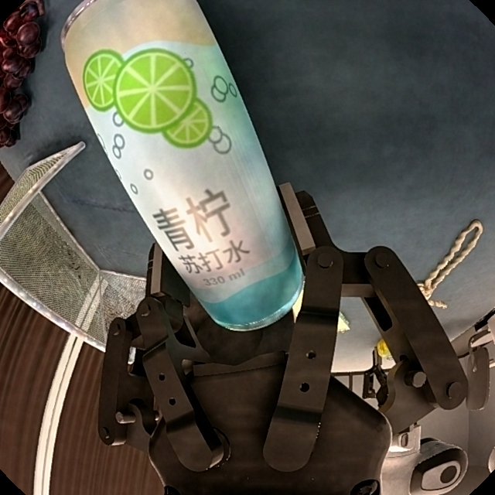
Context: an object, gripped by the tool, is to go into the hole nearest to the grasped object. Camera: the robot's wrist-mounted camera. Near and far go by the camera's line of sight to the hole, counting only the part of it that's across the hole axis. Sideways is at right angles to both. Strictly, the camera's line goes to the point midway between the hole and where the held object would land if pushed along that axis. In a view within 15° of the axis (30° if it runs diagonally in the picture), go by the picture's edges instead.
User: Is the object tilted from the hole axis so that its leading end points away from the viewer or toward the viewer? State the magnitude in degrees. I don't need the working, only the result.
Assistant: 11.8° toward
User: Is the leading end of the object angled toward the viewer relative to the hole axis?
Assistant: Yes
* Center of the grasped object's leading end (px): (254, 289)
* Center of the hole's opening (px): (214, 328)
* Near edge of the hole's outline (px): (244, 365)
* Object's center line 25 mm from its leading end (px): (237, 255)
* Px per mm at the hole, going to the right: 1.7
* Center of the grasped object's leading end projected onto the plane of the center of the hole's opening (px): (259, 297)
